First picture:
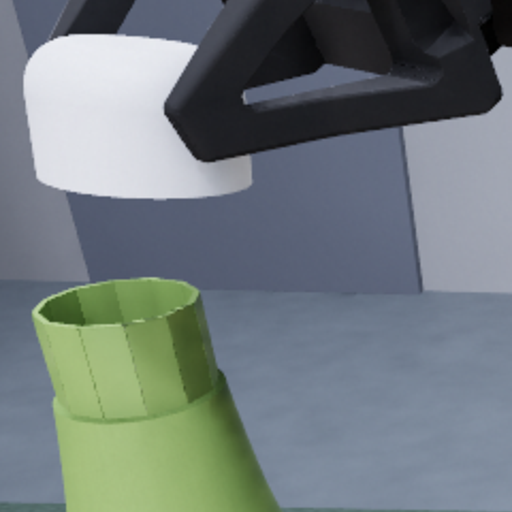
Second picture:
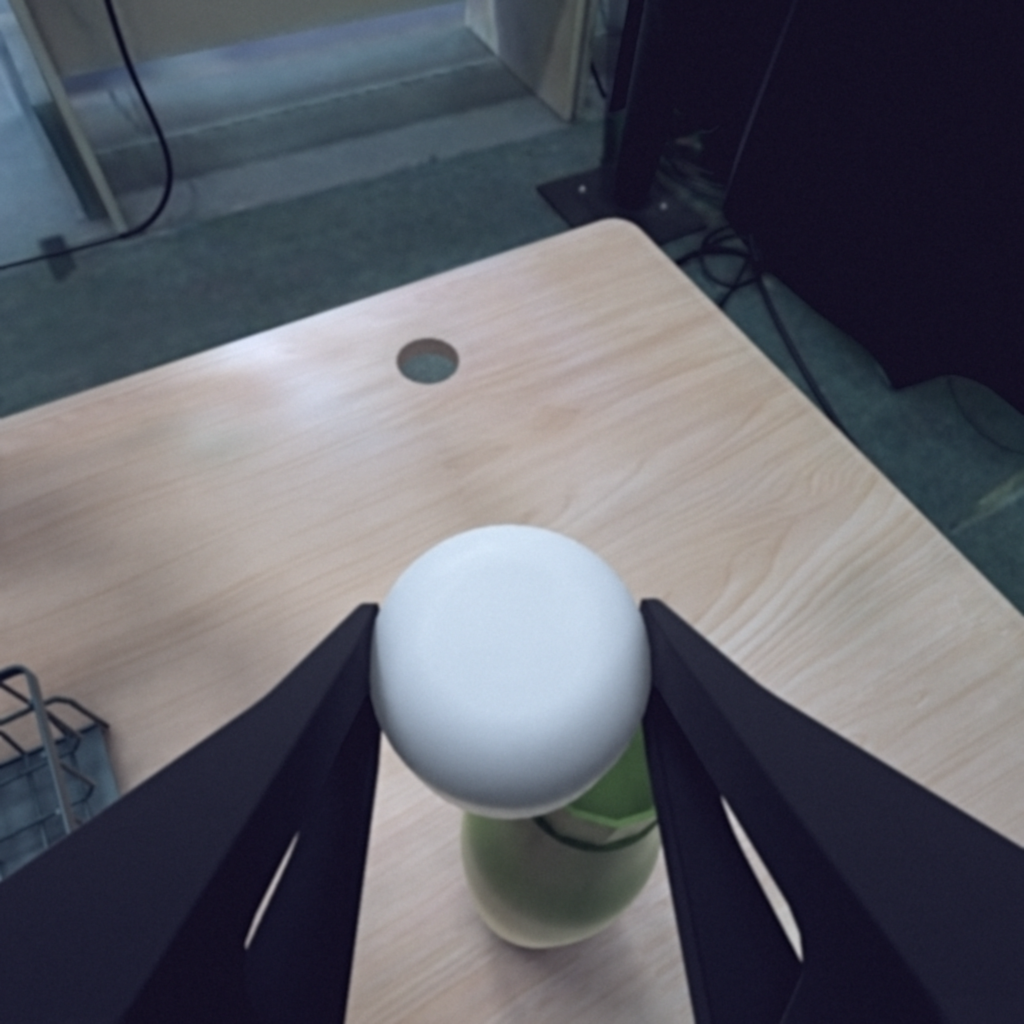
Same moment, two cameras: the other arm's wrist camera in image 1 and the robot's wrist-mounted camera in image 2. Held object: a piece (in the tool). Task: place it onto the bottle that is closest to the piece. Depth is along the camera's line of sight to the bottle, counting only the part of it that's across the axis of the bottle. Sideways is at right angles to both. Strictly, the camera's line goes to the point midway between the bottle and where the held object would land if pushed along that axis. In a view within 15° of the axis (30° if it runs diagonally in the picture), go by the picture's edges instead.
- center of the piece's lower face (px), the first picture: [149, 179]
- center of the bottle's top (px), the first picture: [118, 301]
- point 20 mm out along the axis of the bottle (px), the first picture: [97, 225]
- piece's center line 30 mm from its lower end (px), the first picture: [133, 43]
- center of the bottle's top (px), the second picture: [609, 735]
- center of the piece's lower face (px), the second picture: [509, 686]
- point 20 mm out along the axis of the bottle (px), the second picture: [626, 707]
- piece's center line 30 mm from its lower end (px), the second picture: [512, 638]
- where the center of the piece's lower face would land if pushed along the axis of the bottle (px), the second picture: [501, 739]
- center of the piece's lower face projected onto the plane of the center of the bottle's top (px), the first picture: [182, 318]
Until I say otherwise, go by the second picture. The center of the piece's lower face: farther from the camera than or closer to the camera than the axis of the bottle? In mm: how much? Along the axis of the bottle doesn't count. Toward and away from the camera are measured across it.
closer, 10.3 mm
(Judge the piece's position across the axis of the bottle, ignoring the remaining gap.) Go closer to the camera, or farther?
Farther.
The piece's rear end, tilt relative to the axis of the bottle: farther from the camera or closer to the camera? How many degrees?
closer, 6°
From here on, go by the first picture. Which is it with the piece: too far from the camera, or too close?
Too close to the camera, 20.1 mm.
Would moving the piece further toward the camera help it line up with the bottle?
No
